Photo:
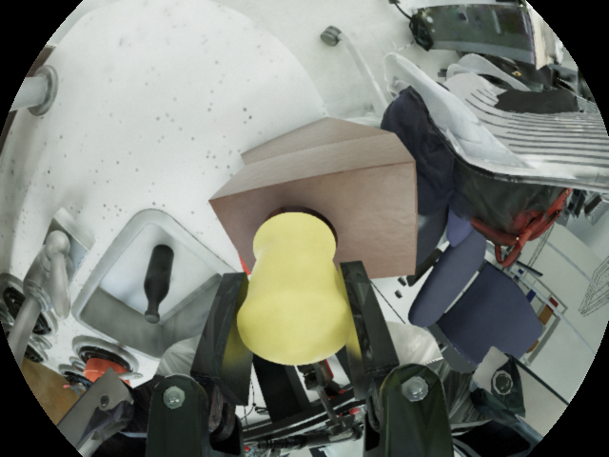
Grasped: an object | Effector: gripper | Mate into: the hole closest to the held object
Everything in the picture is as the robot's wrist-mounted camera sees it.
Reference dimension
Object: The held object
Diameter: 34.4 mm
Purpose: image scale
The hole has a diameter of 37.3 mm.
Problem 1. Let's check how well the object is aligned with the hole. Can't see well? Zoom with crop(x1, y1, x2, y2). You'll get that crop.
crop(180, 140, 450, 410)
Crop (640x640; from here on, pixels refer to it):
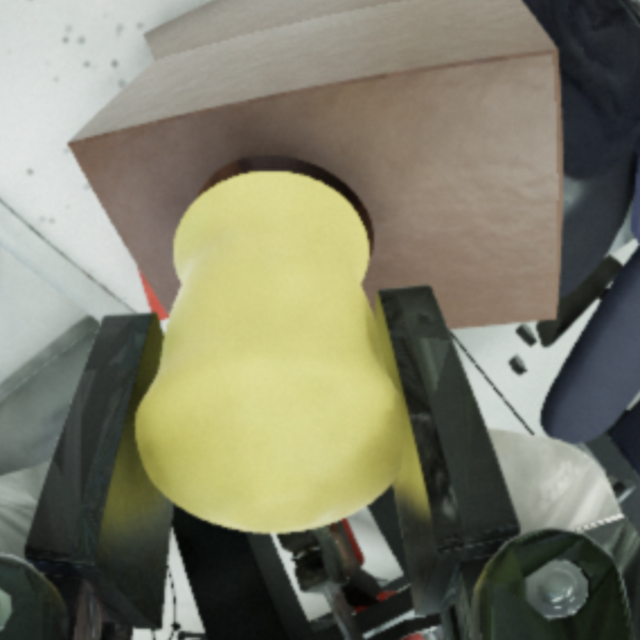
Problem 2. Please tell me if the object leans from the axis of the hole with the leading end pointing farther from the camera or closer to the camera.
farther
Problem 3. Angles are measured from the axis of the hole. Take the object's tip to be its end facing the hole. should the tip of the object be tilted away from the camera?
no
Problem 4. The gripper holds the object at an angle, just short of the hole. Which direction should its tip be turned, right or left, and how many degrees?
Right, 11 degrees
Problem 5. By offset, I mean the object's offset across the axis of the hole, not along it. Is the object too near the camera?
Yes
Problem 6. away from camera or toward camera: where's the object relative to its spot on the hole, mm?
toward camera, 6 mm
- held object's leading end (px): (271, 258)
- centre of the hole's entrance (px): (281, 233)
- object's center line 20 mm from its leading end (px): (271, 336)
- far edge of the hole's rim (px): (262, 290)
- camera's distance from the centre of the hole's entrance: 10.5 cm
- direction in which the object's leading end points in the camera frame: [-0.04, -0.49, 0.87]
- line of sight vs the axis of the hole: 43°
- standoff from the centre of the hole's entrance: 13 mm
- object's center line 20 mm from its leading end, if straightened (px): (240, 347)
